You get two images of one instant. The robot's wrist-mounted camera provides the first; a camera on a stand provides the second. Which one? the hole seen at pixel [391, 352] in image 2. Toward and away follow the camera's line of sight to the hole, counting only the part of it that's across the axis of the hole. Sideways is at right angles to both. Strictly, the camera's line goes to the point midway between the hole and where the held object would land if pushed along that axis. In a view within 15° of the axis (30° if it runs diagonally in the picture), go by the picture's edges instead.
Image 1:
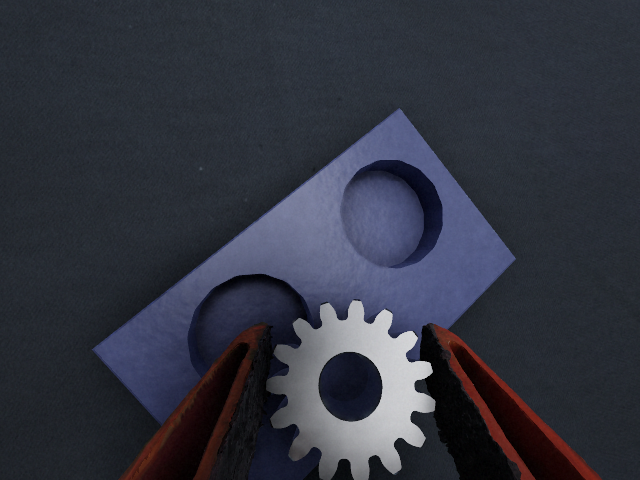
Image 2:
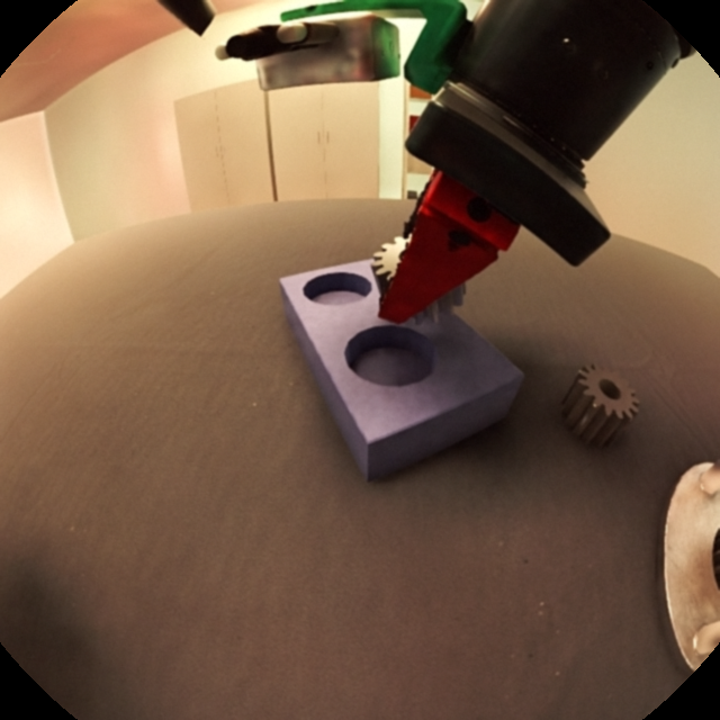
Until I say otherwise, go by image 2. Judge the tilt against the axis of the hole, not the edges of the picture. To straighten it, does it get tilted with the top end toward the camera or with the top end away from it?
Top away
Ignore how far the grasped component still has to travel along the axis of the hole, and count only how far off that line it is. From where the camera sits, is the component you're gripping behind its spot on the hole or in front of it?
Behind
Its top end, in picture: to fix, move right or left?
right
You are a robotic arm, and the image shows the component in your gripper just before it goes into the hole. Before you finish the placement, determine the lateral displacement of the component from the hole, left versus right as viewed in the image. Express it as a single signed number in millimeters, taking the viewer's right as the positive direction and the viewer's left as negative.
+13.0 mm
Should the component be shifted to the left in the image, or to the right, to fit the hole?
It should be shifted to the left.
